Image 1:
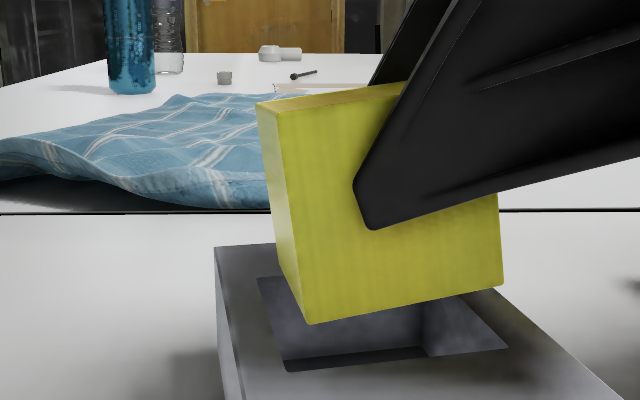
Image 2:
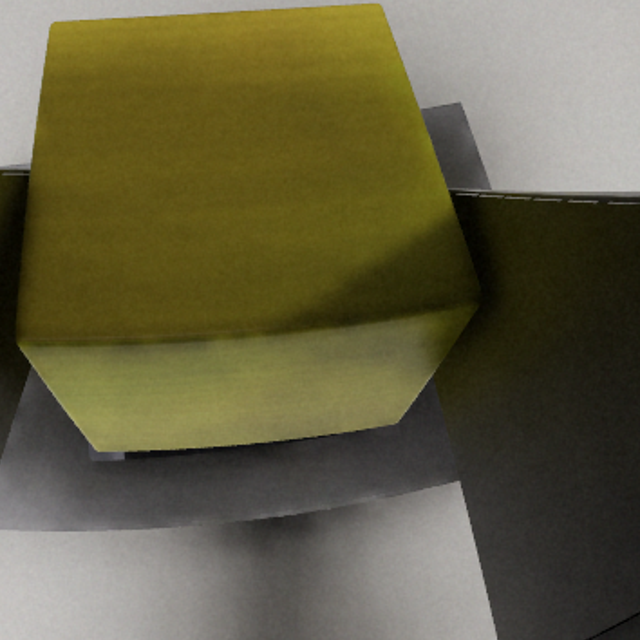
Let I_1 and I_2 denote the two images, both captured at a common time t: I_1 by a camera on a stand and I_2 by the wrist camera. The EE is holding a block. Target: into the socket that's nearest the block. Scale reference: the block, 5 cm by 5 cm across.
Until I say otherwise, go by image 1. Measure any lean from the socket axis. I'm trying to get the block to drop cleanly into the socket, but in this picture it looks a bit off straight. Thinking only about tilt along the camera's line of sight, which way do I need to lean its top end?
Toward the camera

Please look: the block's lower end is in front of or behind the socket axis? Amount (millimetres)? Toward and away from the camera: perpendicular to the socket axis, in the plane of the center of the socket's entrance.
Behind, 3.3 mm

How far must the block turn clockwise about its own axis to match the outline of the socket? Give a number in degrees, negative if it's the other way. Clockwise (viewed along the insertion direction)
-1

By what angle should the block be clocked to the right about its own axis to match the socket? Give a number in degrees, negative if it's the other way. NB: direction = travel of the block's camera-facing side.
1
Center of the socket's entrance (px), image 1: [368, 308]
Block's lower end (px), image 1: [379, 274]
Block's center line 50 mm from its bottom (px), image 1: [358, 93]
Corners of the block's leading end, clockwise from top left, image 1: [279, 265], [432, 236], [506, 286], [307, 327]
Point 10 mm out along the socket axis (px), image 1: [369, 275]
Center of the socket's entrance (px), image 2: [223, 309]
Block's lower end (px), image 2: [233, 312]
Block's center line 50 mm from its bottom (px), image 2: [232, 143]
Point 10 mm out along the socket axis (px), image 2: [218, 293]
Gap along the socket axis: 8.9 mm
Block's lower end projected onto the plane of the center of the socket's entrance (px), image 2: [237, 325]
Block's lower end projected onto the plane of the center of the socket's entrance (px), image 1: [378, 304]

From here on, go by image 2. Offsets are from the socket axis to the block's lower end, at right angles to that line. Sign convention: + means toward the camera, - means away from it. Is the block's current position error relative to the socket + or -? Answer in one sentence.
The error is +.

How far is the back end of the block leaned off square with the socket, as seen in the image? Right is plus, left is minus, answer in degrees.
6°

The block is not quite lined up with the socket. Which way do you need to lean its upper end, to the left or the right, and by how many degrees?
To the left, 6°
